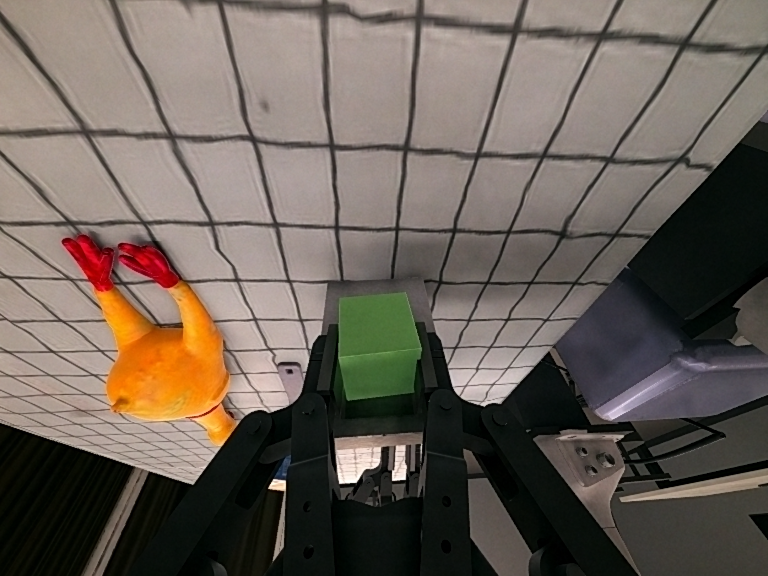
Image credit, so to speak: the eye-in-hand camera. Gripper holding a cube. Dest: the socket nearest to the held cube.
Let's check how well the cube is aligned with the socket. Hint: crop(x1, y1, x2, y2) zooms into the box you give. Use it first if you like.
crop(290, 290, 460, 460)
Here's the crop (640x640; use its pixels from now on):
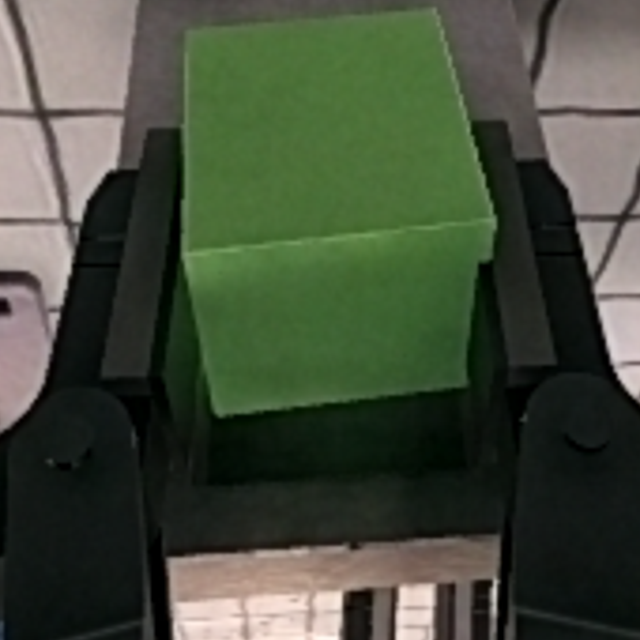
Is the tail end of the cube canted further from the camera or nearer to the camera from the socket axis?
Further
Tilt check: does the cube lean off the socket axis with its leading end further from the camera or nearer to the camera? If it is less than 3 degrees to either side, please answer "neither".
Nearer
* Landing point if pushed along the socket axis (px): [333, 303]
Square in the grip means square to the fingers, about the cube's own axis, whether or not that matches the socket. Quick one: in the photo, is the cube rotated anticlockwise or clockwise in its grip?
It's rotated anticlockwise in its grip.
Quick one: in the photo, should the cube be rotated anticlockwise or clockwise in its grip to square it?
It should be rotated clockwise in its grip.
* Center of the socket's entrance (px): [329, 332]
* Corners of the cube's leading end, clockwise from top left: [211, 194], [426, 172], [475, 387], [214, 418]
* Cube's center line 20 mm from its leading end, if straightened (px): [327, 208]
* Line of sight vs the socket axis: 25.4 degrees
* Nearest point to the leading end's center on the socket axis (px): [328, 311]
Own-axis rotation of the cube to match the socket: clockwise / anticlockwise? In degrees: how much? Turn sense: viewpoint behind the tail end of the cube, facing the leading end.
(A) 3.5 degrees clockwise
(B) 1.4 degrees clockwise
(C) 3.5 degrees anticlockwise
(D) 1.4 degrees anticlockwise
A
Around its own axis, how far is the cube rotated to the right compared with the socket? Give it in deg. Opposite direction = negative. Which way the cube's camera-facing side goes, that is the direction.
3.5
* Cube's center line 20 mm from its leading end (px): [328, 195]
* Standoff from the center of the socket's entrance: 7 mm
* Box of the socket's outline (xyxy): [191, 205, 480, 488]
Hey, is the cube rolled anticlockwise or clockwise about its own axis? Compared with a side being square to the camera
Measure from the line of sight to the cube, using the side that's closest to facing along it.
Anticlockwise
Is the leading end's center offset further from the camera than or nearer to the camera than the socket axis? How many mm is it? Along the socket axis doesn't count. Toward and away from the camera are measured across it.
4 mm further
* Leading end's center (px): [331, 282]
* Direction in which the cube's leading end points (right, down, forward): [0.01, 0.77, 0.64]
